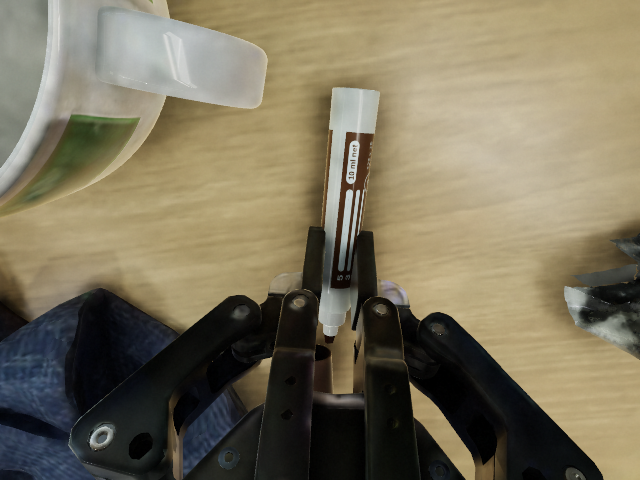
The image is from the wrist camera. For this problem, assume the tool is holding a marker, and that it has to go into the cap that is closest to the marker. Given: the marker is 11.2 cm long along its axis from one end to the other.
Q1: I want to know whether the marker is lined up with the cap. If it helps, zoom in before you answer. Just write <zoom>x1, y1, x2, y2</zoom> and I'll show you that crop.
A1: <zoom>290, 290, 390, 390</zoom>
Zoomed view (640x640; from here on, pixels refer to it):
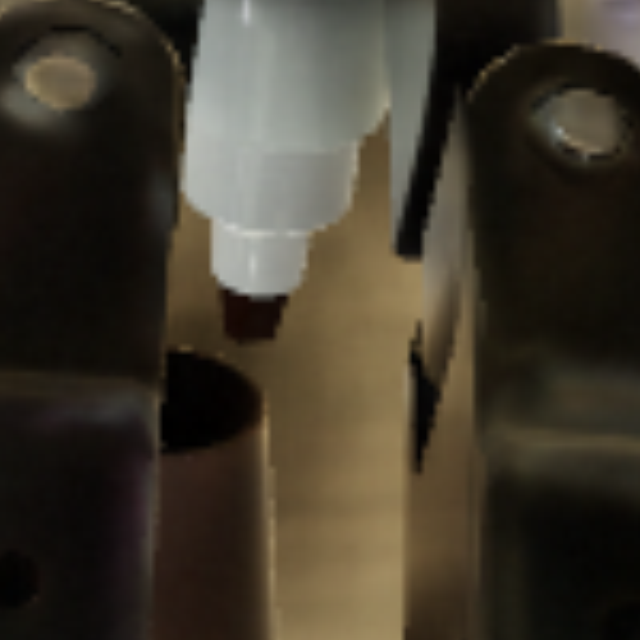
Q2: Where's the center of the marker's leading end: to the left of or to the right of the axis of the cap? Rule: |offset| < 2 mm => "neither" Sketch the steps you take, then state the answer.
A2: Leading end at [253, 347], cap at [163, 399]
Gap along the axis ≈ 4.8 mm
Pushed straight in, it lands at [250, 404]
Its miss has a component of 87.3 px right
Scale that way ≈ 13.48 px/mm
Offset = 87.3 / 13.48 = 6.5 mm
Final answer: Right
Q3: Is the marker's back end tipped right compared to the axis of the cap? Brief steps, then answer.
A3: Leading end at [253, 347]
20 mm back along its center line: [279, 104]
If it were straight, that would be at [263, 97]
The difference has a component of 15.7 px right
At about 14.03 px/mm, that's 15.7 / 14.03 = 1.1 mm
Its back end leans asin(1.1 / 20) = 3° that way, so its leading end points left
Final answer: Yes
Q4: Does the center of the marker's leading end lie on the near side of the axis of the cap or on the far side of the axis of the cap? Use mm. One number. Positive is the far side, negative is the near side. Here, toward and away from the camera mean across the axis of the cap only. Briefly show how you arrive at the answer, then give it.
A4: Leading end at [253, 347], cap at [163, 399]
Gap along the axis ≈ 4.8 mm
Pushed straight in, it lands at [250, 404]
Its miss has a component of 1.3 px to the near side
Scale that way ≈ 7.38 px/mm
Offset = 1.3 / 7.38 = 0.2 mm
Final answer: -0.2
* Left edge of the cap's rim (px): [69, 395]
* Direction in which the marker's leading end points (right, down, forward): [-0.09, 0.95, 0.31]
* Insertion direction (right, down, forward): [-0.03, 0.96, 0.27]
